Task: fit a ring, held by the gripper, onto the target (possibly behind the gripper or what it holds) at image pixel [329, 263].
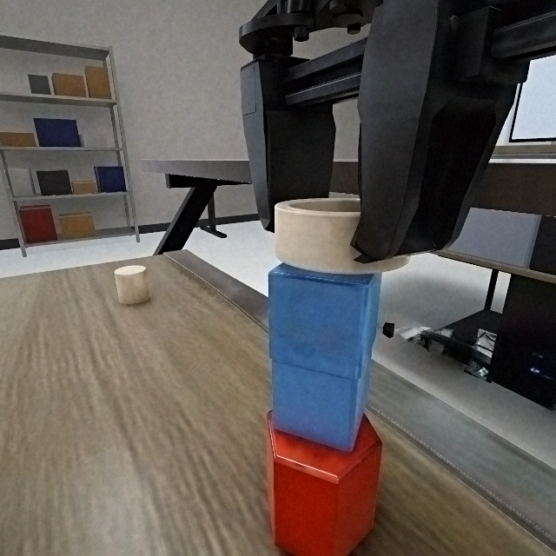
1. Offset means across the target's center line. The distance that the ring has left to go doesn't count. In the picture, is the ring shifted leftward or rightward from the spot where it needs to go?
It's shifted rightward.
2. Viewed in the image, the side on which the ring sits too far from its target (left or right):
Right
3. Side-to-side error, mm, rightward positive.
3 mm
